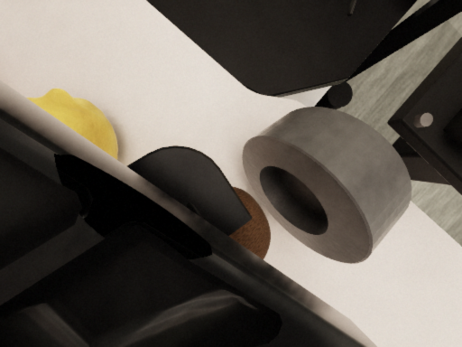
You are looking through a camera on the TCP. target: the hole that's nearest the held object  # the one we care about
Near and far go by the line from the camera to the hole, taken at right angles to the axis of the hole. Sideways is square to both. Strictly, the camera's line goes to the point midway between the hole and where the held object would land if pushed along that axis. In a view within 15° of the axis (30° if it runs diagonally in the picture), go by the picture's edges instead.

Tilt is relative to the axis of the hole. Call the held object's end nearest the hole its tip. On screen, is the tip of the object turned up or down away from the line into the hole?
down
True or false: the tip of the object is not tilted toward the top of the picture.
True
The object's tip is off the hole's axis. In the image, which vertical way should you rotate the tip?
Up
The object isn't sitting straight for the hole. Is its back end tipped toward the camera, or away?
Away
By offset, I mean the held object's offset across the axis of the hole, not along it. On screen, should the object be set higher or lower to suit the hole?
lower
